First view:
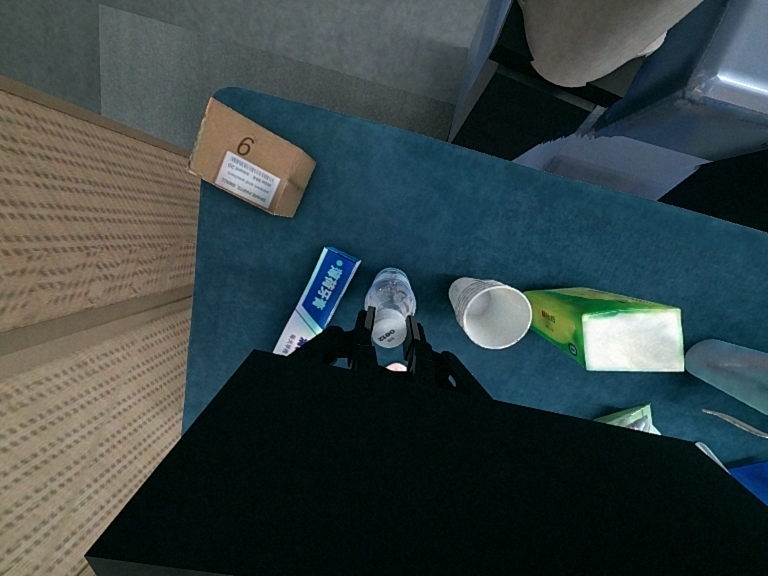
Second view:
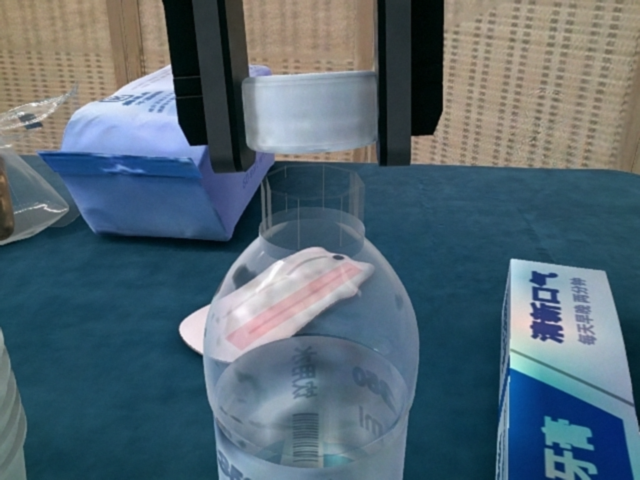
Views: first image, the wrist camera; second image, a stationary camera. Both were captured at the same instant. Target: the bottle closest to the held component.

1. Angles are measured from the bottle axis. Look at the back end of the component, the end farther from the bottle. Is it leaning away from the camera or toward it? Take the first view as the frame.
Away
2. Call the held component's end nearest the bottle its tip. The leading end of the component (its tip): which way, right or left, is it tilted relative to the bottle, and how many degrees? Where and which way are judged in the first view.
Left, 2°
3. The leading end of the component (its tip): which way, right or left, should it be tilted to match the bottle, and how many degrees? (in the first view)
Right, 2°
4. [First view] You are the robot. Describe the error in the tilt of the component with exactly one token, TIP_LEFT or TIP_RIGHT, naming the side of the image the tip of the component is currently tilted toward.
TIP_LEFT
